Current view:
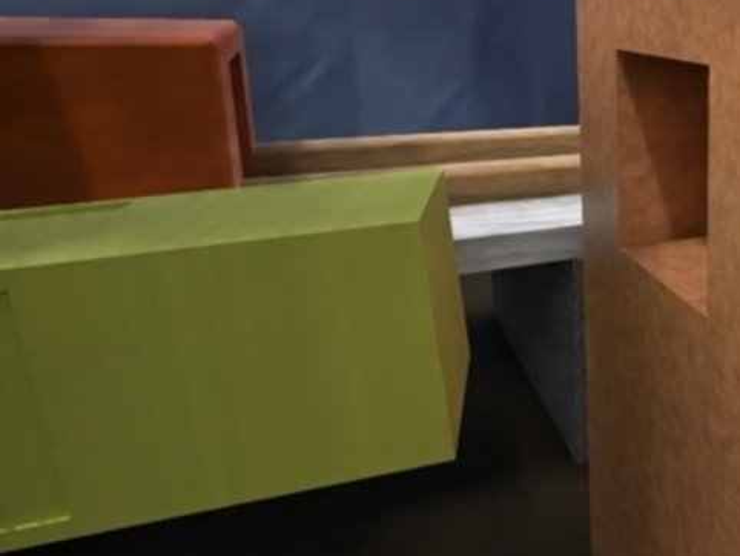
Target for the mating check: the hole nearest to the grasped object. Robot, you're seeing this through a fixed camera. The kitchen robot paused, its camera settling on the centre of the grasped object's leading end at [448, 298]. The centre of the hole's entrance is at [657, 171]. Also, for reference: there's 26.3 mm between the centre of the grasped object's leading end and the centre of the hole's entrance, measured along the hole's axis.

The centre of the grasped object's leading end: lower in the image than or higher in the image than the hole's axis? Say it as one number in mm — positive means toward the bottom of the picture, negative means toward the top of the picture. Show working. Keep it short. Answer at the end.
Leading end at [448, 298], hole at [657, 171]
Gap along the axis ≈ 26.3 mm
Pushed straight in, it lands at [636, 268]
Its miss has a component of 94.0 px toward the bottom of the picture
Scale that way ≈ 6.96 px/mm
Offset = 94.0 / 6.96 = 13.5 mm
So: +13.5

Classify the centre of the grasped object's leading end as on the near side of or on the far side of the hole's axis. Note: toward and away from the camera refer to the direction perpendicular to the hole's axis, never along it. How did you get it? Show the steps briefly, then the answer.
Leading end at [448, 298], hole at [657, 171]
Gap along the axis ≈ 26.3 mm
Pushed straight in, it lands at [636, 268]
Its miss has a component of 32.3 px to the far side
Scale that way ≈ 2.51 px/mm
Offset = 32.3 / 2.51 = 12.9 mm
So: far side

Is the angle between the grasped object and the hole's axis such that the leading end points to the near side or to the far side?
near side

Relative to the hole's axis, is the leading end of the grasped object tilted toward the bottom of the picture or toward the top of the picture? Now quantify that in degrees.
0°

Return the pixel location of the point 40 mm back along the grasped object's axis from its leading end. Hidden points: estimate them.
[79, 352]

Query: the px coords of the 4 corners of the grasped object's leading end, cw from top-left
[443, 167], [469, 354], [455, 459], [418, 220]
